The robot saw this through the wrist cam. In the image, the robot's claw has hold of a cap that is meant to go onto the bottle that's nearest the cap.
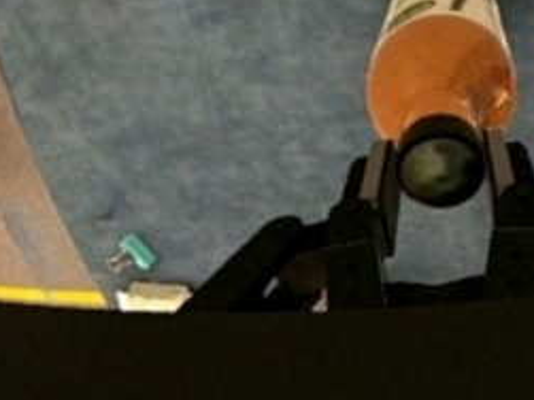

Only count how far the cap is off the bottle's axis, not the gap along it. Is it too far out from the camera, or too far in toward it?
Too far in toward the camera, 1.7 mm.
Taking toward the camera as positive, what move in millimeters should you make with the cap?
-1.7 mm
